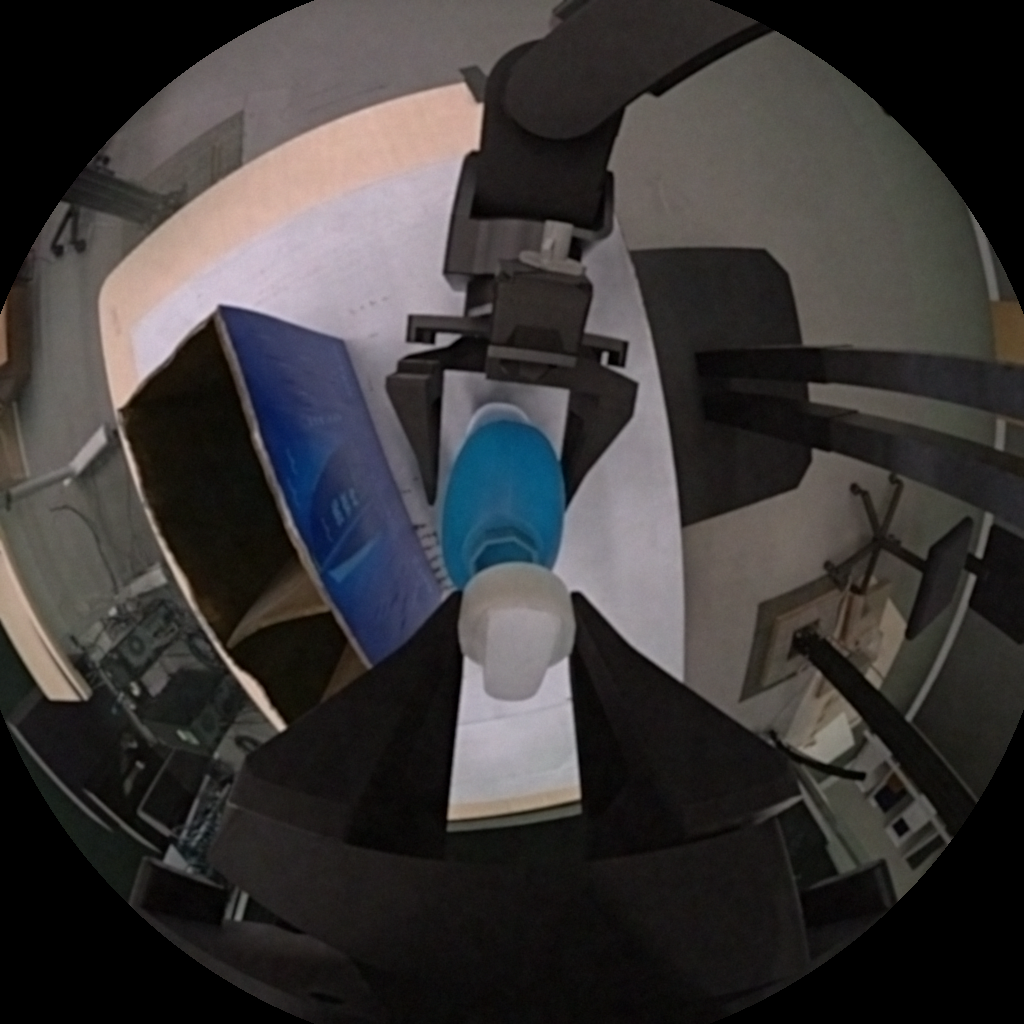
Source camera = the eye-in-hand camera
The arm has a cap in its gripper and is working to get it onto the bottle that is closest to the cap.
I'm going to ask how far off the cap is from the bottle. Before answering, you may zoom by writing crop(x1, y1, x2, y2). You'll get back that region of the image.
crop(440, 490, 650, 700)
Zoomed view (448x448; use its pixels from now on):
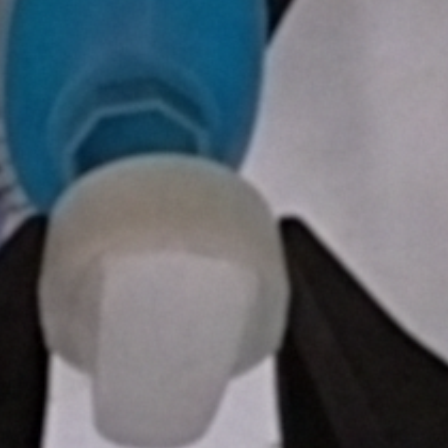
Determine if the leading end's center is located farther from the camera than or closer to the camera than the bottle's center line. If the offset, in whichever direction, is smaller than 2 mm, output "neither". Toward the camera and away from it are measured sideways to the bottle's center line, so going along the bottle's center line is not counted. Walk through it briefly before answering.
Leading end at [162, 243], bottle at [138, 170]
Gap along the axis ≈ 26.6 mm
Pushed straight on, it lands at [151, 156]
Its miss has a component of 13.2 px closer to the camera
Scale that way ≈ 5.28 px/mm
Offset = 13.2 / 5.28 = 2.5 mm
Answer: closer
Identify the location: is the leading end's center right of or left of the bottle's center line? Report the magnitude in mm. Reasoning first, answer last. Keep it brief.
Leading end at [162, 243], bottle at [138, 170]
Gap along the axis ≈ 26.6 mm
Pushed straight on, it lands at [151, 156]
Its miss has a component of 14.1 px right
Scale that way ≈ 5.98 px/mm
Offset = 14.1 / 5.98 = 2.4 mm
Answer: 2.4 mm right
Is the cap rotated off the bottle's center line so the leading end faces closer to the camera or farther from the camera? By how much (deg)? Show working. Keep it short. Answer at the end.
If it were straight, the cap would be seen about 33° from end-on
It's seen about 45° from end-on
Its rear end leans 45 - 33 = 12° farther from the camera, so its leading end points closer to the camera
Answer: 12 degrees closer
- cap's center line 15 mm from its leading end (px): [163, 327]
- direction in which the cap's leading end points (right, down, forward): [0.01, -0.52, 0.86]
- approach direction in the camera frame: [-0.06, -0.33, 0.94]
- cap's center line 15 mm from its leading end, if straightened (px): [171, 309]
